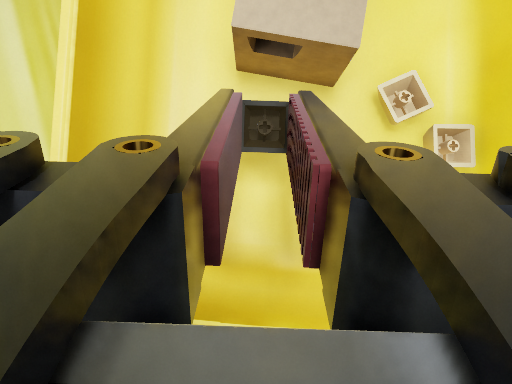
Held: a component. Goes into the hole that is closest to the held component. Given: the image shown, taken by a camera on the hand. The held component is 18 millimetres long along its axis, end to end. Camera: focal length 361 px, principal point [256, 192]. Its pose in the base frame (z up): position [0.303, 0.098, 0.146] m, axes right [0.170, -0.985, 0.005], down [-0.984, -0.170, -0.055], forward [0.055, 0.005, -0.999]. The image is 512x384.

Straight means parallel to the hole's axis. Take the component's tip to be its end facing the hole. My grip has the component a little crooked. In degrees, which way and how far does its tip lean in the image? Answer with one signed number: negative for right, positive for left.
8°

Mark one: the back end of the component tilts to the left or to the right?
right

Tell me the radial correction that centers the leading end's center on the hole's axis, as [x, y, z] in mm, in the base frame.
[0.0, 0.3, -0.6]

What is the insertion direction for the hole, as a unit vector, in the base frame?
[1.00, 0.00, 0.00]

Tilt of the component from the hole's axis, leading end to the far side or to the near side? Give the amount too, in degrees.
near side, 5°
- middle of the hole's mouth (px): [274, 48]
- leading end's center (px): [265, 102]
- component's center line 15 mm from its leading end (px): [263, 144]
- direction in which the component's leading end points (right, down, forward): [0.03, -1.00, -0.03]
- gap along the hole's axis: 21 mm
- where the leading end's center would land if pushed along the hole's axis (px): [275, 47]
